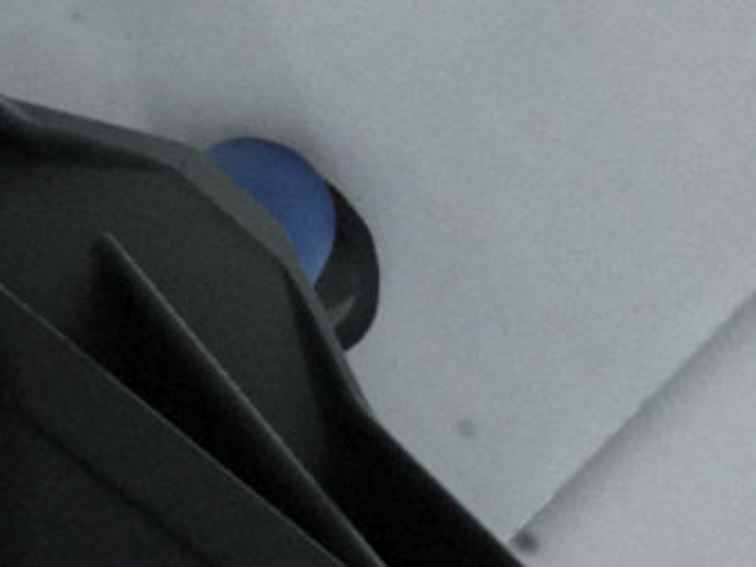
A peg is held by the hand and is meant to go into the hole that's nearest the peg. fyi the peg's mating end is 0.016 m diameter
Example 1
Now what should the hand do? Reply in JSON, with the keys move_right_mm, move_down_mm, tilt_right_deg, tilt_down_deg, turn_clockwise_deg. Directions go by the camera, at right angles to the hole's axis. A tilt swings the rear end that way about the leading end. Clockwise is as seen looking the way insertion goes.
{"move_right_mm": 1.3, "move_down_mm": 5.8, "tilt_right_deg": -5, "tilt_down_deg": 6, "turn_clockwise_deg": 0}
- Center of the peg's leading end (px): (253, 216)
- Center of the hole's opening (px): (271, 264)
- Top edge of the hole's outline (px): (273, 183)
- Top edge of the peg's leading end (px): (258, 136)
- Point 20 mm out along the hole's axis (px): (209, 353)
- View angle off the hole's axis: 28.4 degrees
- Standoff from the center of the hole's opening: 2.0 mm
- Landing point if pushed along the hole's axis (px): (259, 208)
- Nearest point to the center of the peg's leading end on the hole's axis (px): (265, 273)
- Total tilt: 7.5 degrees
